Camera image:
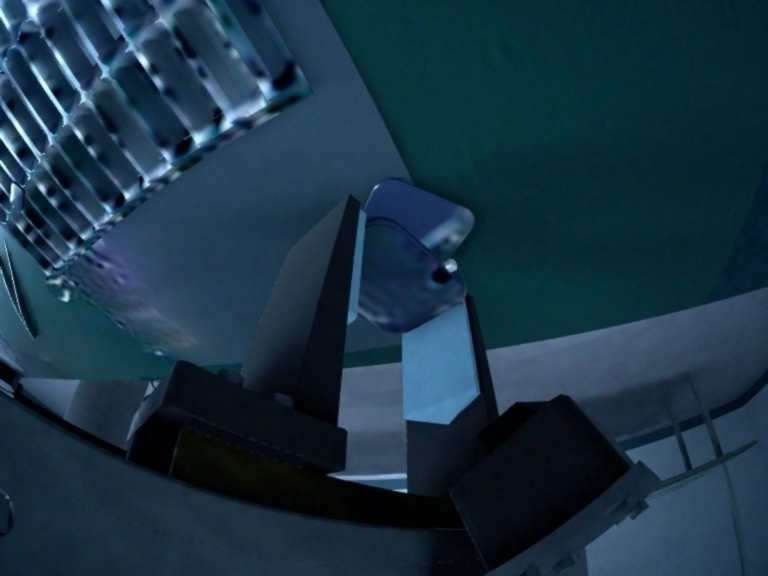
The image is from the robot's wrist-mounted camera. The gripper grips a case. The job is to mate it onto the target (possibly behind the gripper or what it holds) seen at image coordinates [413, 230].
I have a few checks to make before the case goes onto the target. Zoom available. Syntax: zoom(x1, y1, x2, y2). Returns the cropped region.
zoom(190, 90, 500, 400)
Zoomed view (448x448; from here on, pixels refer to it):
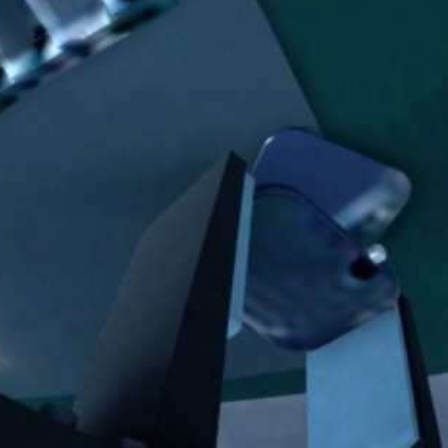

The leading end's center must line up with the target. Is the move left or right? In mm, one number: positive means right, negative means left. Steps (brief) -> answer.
Leading end at [293, 266], target at [323, 202]
Gap along the axis ≈ 39.1 mm
Pushed straight on, it lands at [292, 170]
Its miss has a component of 28.9 px left
Scale that way ≈ 3.46 px/mm
Offset = 28.9 / 3.46 = 8.4 mm
Final answer: 8.4

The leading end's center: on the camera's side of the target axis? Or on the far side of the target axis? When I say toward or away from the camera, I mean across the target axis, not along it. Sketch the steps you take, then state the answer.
Leading end at [293, 266], target at [323, 202]
Gap along the axis ≈ 39.1 mm
Pushed straight on, it lands at [292, 170]
Its miss has a component of 34.0 px towards the camera
Scale that way ≈ 2.81 px/mm
Offset = 34.0 / 2.81 = 12.1 mm
Final answer: camera's side

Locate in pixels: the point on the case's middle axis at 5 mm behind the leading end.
[293, 282]

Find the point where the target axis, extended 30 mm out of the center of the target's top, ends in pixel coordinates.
[329, 273]

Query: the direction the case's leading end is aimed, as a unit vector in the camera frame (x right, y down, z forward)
[0.02, -0.72, 0.69]

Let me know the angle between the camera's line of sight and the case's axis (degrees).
44

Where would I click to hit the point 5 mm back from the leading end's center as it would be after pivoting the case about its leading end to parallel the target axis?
[293, 282]
